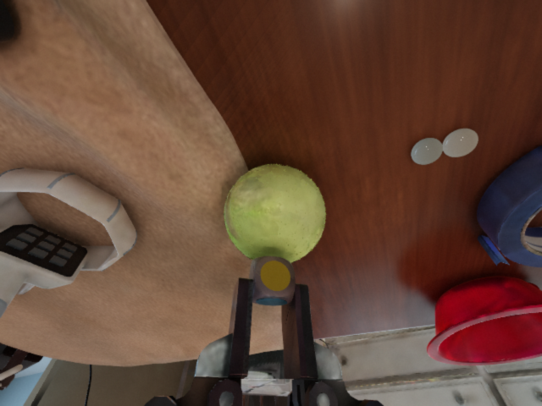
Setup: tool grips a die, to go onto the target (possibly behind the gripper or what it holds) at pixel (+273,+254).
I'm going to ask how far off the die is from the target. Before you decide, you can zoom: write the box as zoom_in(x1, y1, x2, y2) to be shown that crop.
zoom_in(210, 220, 310, 320)
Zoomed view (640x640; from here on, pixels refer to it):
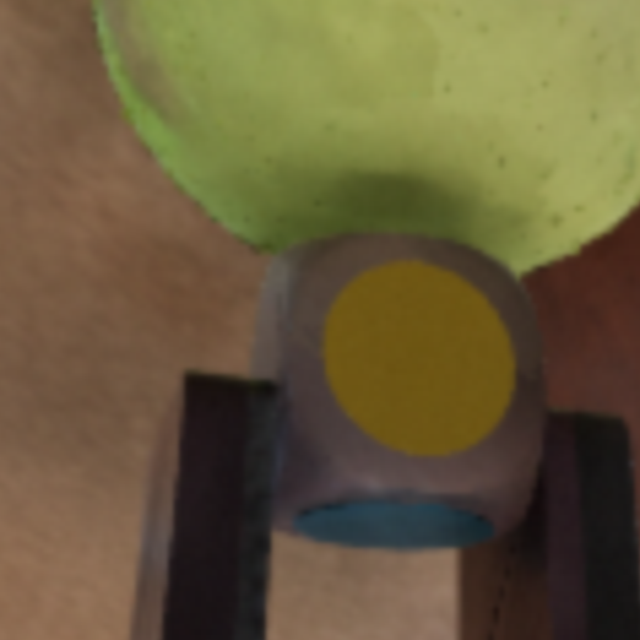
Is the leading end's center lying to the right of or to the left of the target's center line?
left
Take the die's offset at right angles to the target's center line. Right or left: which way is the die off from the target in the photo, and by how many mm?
Left, 1.8 mm
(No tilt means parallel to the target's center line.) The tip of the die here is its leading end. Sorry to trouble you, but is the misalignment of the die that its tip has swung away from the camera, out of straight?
No
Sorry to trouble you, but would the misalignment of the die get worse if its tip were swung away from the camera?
No
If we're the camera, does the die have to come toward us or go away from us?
away from us
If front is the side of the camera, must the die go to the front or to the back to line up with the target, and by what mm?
To the back, 2.7 mm.
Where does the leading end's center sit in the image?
[386, 273]
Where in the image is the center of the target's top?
[409, 221]
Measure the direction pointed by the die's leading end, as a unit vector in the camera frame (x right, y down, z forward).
[0.02, -0.82, 0.57]
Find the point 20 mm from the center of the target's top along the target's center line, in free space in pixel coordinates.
[406, 432]
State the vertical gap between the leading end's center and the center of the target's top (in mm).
7.5
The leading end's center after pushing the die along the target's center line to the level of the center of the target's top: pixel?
[388, 200]
